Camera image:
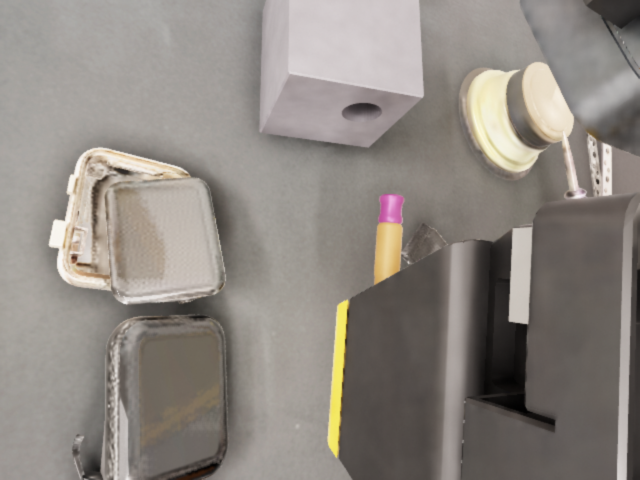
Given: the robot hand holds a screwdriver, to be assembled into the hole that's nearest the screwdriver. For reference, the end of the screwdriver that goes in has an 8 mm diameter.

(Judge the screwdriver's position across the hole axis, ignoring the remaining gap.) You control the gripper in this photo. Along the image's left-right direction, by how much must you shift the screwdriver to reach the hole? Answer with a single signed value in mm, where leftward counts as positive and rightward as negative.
+9.1 mm

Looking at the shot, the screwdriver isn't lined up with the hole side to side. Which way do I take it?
Left

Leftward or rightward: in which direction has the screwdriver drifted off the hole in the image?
Rightward

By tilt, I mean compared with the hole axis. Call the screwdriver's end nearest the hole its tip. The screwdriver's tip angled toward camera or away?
toward

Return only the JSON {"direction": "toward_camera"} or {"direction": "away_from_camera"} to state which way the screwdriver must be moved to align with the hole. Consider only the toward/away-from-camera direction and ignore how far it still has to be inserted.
{"direction": "away_from_camera"}

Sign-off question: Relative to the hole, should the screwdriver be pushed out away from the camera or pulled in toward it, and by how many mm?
Out away from the camera, 1.7 mm

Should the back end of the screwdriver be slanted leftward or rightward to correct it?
It should be slanted rightward.

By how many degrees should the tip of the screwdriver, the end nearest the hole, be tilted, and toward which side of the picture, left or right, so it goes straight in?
5° to the left
